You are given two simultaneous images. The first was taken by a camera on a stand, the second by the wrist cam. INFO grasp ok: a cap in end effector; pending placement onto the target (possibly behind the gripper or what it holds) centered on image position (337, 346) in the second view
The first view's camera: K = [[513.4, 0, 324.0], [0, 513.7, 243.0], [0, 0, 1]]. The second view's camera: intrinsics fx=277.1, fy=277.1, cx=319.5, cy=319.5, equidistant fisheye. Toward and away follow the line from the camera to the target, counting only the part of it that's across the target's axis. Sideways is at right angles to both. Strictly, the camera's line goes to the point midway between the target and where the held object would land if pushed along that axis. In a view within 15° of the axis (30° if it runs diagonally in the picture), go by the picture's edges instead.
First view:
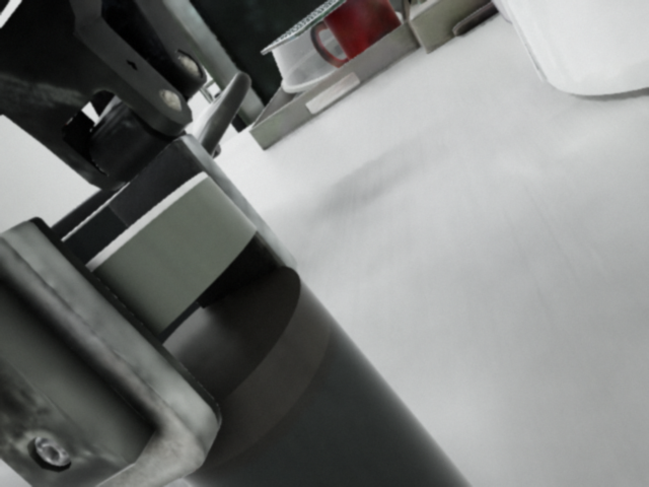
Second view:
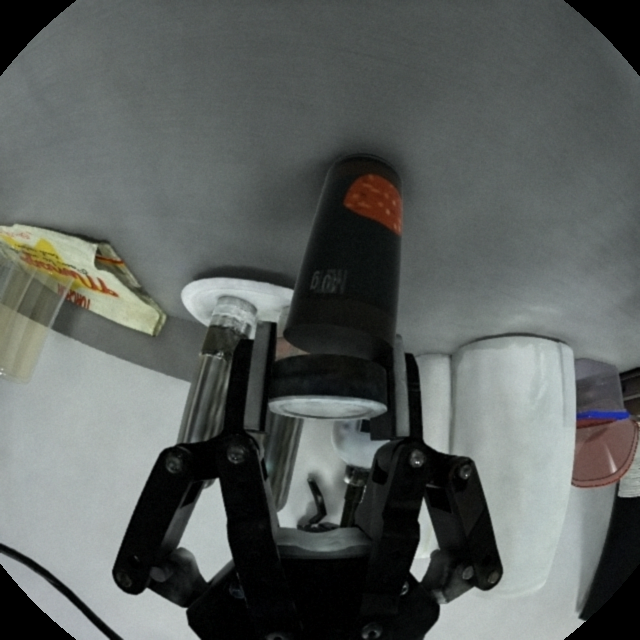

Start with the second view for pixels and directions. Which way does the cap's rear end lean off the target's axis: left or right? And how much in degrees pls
8 degrees right

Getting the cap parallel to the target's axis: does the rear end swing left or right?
left

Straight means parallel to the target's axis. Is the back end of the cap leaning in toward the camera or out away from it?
toward

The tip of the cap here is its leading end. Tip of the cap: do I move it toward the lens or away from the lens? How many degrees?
Toward the lens, 6°
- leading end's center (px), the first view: [168, 306]
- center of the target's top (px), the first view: [211, 342]
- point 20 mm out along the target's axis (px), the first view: [133, 263]
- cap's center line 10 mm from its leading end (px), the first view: [126, 264]
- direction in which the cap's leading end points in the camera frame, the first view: [0.65, 0.73, 0.20]
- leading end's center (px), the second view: [327, 375]
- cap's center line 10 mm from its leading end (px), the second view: [326, 403]
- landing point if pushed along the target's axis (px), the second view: [332, 345]
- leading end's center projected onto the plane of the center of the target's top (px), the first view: [210, 348]

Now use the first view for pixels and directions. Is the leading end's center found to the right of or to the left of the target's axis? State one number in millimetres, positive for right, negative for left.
-1

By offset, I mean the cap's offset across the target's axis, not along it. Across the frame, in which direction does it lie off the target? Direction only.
left
